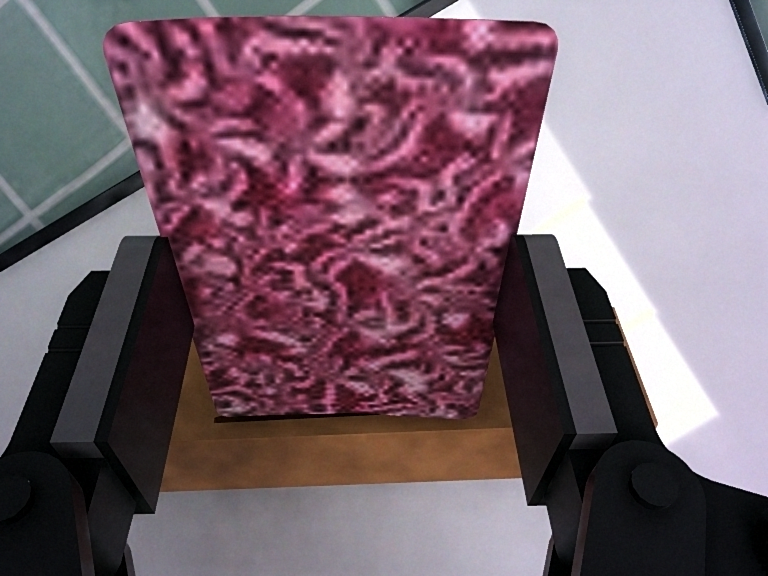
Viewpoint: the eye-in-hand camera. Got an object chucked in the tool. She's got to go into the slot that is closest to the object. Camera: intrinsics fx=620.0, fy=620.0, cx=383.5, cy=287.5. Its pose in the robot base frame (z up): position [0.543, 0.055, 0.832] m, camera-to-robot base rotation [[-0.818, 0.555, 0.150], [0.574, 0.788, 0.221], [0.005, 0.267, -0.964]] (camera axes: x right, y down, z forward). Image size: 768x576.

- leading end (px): [348, 415]
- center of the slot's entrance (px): [337, 409]
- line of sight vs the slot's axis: 34°
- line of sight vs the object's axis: 33°
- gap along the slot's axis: 7 mm
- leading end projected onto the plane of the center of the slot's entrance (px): [351, 433]
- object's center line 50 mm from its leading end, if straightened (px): [319, 242]
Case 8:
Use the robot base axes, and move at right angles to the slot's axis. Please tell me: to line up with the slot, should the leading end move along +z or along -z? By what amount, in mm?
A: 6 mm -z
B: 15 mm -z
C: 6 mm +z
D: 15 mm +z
A
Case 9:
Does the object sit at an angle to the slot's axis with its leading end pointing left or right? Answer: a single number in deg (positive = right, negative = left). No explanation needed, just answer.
-4
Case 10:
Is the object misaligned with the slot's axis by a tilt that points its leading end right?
no
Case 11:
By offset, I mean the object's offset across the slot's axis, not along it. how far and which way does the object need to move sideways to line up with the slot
2 mm left
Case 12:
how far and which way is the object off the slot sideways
2 mm right
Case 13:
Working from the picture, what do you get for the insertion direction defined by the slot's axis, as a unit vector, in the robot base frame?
[0.45, 0.74, -0.49]
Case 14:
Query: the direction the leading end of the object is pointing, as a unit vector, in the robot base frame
[0.52, 0.70, -0.49]
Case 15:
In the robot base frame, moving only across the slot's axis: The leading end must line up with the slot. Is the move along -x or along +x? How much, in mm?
+x, 1 mm
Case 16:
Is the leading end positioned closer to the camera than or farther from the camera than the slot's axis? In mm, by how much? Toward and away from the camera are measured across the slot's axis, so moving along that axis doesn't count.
closer, 7 mm
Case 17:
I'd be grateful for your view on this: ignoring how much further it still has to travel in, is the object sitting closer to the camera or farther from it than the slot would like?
closer
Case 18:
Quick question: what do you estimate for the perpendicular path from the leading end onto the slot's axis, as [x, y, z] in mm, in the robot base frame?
[1.0, -4.5, -5.8]
